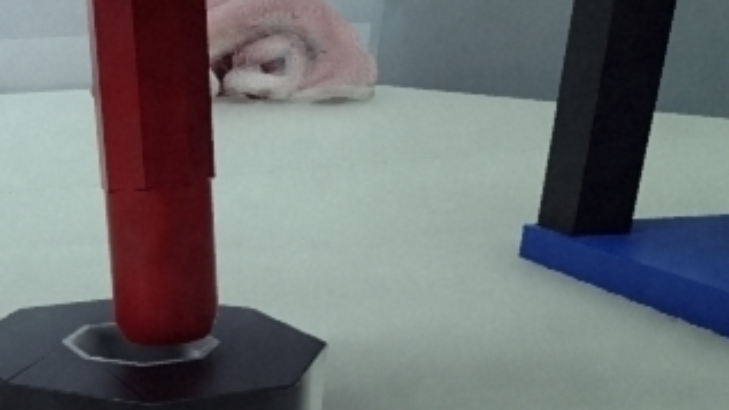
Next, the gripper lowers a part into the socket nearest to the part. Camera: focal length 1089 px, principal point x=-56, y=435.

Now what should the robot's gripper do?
Swing the part's upper end 6 degrees to the right and 5 degrees nearer to the camera, pivoting on its bottom. Shift the part 3.5 mm to the left and 3.0 mm further from the camera. Then push it straight in.
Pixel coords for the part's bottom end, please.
x=167, y=337
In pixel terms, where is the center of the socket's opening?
x=139, y=341
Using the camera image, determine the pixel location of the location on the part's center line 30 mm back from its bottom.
x=151, y=91
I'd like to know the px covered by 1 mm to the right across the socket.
7.8
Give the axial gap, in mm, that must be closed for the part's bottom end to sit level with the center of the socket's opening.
1.5 mm
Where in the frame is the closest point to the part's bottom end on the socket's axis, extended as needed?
x=140, y=330
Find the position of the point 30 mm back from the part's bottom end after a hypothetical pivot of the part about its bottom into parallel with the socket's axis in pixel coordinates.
x=178, y=90
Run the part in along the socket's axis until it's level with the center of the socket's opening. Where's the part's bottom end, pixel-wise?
x=167, y=348
